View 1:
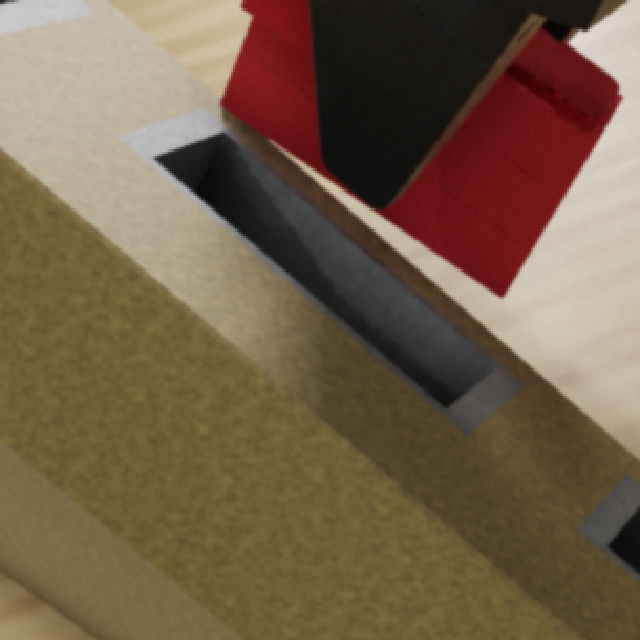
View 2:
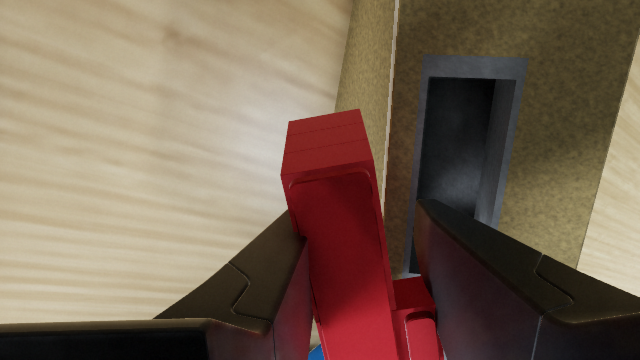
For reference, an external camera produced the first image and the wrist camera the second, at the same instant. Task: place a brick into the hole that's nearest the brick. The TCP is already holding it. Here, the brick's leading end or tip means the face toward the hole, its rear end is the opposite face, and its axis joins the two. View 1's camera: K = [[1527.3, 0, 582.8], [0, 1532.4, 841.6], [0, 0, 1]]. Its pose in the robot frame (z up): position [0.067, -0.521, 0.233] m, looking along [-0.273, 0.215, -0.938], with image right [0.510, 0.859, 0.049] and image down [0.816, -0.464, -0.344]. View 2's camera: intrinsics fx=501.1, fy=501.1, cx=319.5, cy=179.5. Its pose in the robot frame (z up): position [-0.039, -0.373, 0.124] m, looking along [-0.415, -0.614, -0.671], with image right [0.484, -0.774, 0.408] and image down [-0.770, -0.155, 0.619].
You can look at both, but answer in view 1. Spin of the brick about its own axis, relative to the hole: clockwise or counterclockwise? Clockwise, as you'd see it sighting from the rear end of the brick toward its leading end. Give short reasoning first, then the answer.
Across its leading end, its midline runs from [240, 83] to [517, 274]
Matched to the hole, that would run from [256, 72] to [505, 287]
So it's rolled about 11° counterclockwise
=> Counterclockwise

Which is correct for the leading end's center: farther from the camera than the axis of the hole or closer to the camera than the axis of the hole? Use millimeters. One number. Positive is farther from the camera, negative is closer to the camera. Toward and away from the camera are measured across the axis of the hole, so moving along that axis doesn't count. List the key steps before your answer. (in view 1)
View 1: leading end at [382, 181], hole at [332, 267]
View 2: leading end at [342, 209], hole at [457, 185]
Let g be the gap along the axis, d the offset away from view 1's camera, and s the offset to the right in view 1
s ≈ 0.2 mm
In view 1 it looks 14.6 mm out along the axis: 0.88 g + 0.48 d = 14.6
In view 2 it looks -27.0 mm across the axis (right is positive): -0.99 d + 0.1 s = -27.0
Solving: g = 1.7 mm, d = 27.3 mm
=> 27.3

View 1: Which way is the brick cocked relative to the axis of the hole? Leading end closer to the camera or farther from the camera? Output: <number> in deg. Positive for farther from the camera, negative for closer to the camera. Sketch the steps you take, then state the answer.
Leading end at [382, 181]
10 mm back along its center line: [409, 126]
If it were straight, that would be at [413, 124]
The difference has a component of 3.5 px closer to the camera
At about 2.87 px/mm, that's 3.5 / 2.87 = 1.2 mm
Its rear end leans asin(1.2 / 10) = 7° that way, so its leading end points farther from the camera
=> 7

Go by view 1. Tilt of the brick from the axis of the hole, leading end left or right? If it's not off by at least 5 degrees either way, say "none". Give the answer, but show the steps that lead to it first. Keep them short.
Leading end at [382, 181]
10 mm back along its center line: [409, 126]
If it were straight, that would be at [413, 124]
The difference has a component of 3.0 px left
At about 7.26 px/mm, that's 3.0 / 7.26 = 0.4 mm
Its rear end leans asin(0.4 / 10) = 2° that way, so its leading end points right
=> none

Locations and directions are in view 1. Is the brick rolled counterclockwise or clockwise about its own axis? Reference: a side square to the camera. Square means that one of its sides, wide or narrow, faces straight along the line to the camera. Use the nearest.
Clockwise
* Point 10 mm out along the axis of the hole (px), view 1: [365, 208]
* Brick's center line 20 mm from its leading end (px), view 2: [346, 256]
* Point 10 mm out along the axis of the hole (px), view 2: [463, 205]
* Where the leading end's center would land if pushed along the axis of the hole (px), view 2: [342, 206]
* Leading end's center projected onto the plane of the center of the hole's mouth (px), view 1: [377, 190]

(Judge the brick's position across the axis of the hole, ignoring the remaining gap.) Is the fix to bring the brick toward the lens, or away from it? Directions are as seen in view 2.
Toward the lens, 4.0 mm.

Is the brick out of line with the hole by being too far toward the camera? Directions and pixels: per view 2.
No
